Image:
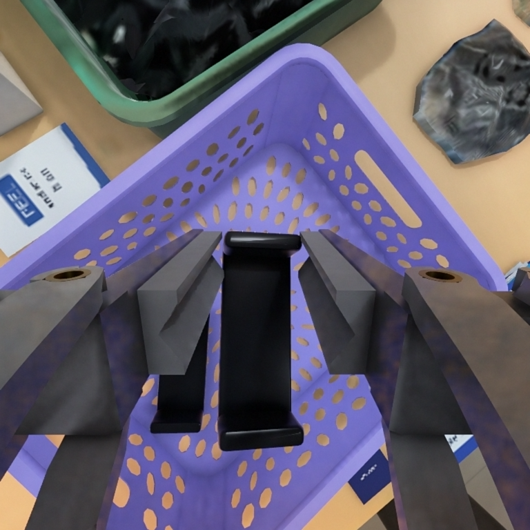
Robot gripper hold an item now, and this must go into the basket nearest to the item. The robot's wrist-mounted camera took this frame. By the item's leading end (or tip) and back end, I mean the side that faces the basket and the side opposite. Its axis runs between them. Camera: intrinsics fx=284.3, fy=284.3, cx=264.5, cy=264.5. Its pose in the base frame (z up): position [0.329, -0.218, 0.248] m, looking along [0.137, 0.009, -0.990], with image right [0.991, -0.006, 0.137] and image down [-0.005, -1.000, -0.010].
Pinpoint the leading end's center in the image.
[255, 330]
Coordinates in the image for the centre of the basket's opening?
[253, 323]
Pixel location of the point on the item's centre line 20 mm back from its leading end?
[263, 334]
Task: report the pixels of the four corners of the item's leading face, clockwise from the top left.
[222, 241], [288, 245], [289, 422], [216, 427]
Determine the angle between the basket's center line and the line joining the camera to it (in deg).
12.3°
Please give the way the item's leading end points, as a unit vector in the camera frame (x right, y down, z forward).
[-0.18, 0.14, 0.97]
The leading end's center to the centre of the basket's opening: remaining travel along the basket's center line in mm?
Unclear when looking along the axis: about 8 to 23 mm. A side view would help.
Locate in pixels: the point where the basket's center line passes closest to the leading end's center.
[255, 329]
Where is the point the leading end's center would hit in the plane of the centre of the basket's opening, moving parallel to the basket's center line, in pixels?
[252, 324]
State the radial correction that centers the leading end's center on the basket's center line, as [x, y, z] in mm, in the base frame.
[0.3, 0.4, 0.0]
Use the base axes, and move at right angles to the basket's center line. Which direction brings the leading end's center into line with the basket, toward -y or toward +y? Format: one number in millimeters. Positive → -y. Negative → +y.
0
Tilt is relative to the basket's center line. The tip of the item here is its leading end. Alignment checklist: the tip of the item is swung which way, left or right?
left
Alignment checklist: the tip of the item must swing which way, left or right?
right
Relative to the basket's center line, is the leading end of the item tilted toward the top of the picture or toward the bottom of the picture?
Down
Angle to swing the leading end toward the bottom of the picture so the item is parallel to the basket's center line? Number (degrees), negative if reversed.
-7.8
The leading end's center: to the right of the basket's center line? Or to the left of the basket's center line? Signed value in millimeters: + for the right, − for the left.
0
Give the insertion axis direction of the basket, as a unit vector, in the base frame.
[0.00, 0.00, -1.00]
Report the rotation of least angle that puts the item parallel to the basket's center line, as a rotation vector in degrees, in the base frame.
[8, -2, 0]
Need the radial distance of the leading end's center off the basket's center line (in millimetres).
1 mm
